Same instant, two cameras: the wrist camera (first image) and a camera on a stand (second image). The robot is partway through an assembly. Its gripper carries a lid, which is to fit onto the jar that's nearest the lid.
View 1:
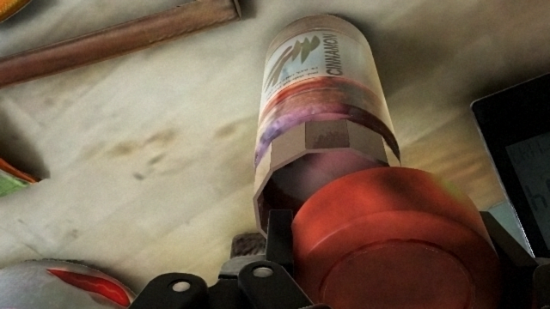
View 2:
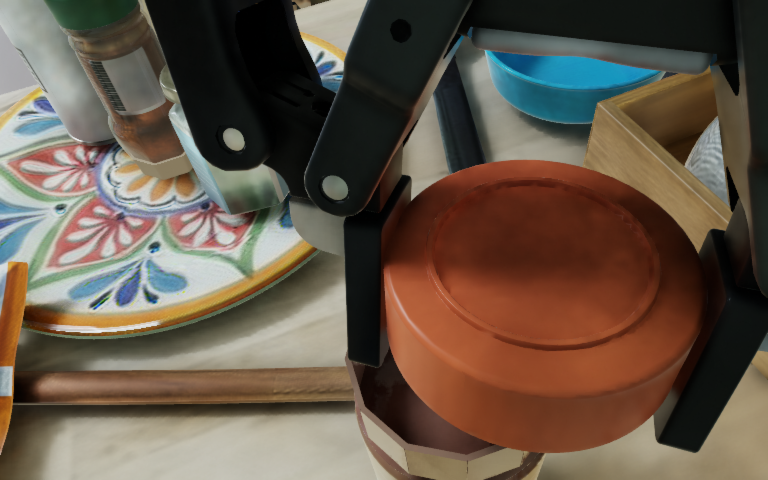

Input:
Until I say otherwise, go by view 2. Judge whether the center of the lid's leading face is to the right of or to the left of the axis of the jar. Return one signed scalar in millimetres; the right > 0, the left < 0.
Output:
15.1
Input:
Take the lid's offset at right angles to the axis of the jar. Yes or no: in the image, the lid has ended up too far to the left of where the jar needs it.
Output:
No
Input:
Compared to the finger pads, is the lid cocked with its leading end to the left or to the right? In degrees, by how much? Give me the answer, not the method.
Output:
right, 1 degree
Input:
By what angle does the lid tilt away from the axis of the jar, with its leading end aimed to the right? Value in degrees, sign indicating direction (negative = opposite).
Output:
-1
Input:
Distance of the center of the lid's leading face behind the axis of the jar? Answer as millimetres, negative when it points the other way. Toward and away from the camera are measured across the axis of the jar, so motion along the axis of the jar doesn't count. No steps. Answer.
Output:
-0.1
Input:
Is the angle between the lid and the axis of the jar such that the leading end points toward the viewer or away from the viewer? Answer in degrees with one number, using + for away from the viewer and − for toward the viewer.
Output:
-4
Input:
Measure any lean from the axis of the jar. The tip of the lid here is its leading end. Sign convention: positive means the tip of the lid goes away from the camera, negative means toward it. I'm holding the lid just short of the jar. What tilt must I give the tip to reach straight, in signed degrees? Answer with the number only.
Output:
4
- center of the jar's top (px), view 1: [330, 211]
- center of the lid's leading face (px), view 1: [384, 247]
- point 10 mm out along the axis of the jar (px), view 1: [331, 231]
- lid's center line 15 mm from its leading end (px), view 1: [392, 283]
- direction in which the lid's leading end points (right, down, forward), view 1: [0.03, -0.50, 0.86]
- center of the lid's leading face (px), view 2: [526, 317]
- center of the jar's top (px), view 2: [453, 350]
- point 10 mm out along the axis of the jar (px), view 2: [453, 328]
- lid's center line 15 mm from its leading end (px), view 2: [535, 270]
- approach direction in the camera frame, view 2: [0.10, 0.63, 0.77]
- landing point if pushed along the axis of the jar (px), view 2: [518, 358]
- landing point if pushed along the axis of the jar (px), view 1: [376, 208]
